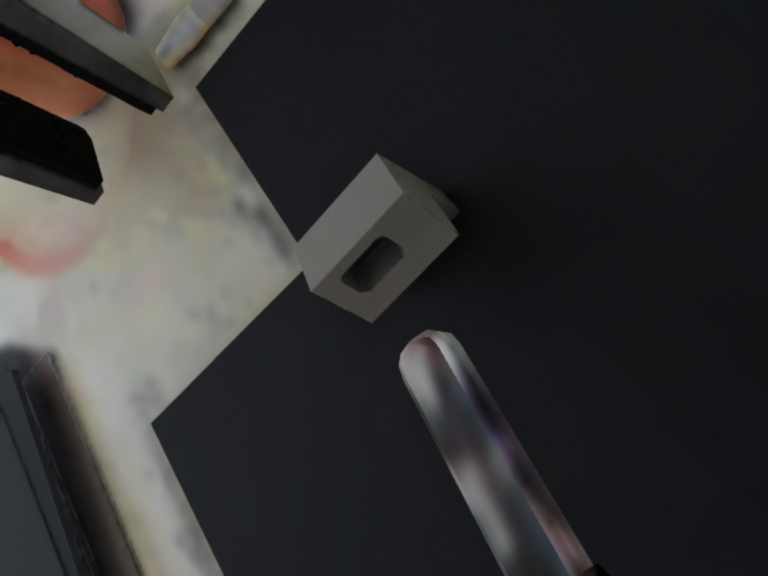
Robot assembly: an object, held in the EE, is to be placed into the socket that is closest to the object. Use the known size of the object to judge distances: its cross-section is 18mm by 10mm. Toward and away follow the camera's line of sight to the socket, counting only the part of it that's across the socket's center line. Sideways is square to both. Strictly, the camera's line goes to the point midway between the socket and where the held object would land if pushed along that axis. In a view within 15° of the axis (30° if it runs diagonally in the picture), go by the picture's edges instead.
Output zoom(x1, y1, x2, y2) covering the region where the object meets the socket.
zoom(210, 186, 600, 576)
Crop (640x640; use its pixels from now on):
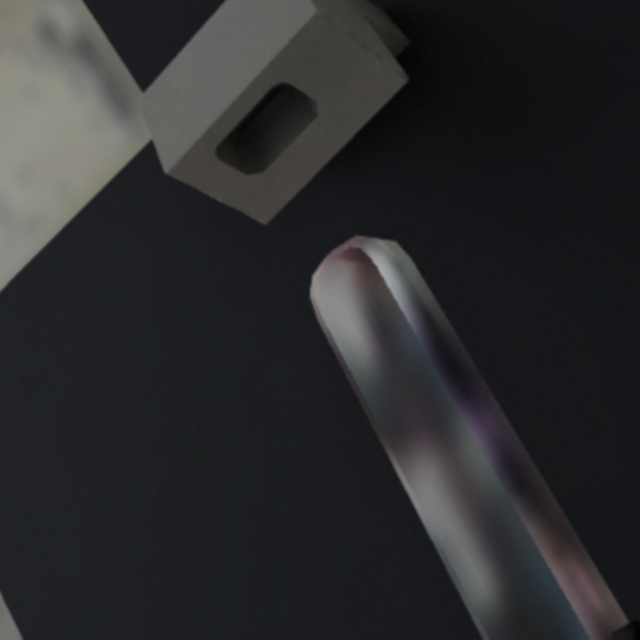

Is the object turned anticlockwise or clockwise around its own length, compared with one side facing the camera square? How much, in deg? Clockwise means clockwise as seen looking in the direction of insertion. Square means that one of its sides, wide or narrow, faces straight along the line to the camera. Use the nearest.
anticlockwise, 30.9°

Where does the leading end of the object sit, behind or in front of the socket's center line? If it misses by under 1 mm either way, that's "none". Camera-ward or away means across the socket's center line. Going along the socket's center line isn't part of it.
behind

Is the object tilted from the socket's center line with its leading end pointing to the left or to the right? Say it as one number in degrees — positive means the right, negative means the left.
-1.2

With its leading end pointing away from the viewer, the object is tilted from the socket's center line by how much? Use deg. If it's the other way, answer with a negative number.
-14.8

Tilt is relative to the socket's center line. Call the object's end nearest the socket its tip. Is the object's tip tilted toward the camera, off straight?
Yes.

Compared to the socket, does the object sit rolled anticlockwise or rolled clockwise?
anticlockwise

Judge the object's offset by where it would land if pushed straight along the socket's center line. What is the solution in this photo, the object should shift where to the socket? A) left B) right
A

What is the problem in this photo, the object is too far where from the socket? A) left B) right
B
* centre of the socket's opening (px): (267, 130)
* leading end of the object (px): (343, 252)
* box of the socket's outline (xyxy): [215, 83, 317, 175]
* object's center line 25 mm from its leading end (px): (412, 376)
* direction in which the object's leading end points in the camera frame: [-0.41, -0.75, 0.52]
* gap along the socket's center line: 35.8 mm
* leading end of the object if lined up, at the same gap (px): (330, 252)
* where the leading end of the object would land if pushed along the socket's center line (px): (279, 131)
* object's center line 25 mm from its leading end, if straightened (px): (401, 361)
